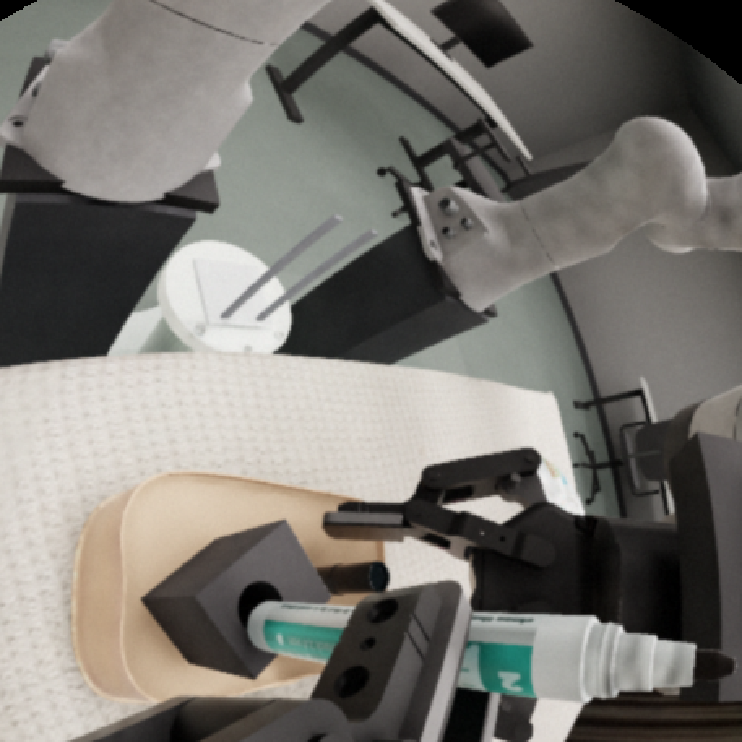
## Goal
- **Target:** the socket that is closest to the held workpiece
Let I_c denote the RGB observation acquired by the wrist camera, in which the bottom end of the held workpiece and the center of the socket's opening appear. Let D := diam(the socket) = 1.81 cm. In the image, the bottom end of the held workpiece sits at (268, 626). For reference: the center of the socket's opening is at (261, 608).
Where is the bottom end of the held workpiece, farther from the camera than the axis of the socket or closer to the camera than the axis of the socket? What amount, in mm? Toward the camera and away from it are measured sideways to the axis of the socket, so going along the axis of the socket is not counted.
2.4 mm farther
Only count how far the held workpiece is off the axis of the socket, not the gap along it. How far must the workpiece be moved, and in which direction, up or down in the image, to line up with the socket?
5.8 mm up
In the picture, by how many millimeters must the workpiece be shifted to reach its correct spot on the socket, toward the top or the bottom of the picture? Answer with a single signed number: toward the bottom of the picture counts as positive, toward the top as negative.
-5.8 mm
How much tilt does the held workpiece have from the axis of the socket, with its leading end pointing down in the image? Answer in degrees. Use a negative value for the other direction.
-2.9
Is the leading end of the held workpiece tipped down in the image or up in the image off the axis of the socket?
Up
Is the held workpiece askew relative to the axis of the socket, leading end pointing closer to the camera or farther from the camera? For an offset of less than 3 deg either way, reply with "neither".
neither
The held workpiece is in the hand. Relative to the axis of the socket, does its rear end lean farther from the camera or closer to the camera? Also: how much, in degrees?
0.6 deg closer
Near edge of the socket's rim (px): (237, 607)
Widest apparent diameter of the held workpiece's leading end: 50 px
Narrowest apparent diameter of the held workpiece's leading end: 41 px
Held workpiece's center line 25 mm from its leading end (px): (316, 632)
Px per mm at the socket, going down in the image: 3.0
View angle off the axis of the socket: 33.2 deg
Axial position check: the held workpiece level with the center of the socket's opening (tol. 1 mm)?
Yes
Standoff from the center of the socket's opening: 0.8 mm
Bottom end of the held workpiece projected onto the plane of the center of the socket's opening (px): (267, 626)
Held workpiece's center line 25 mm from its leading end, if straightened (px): (317, 628)
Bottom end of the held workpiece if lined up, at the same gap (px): (262, 608)
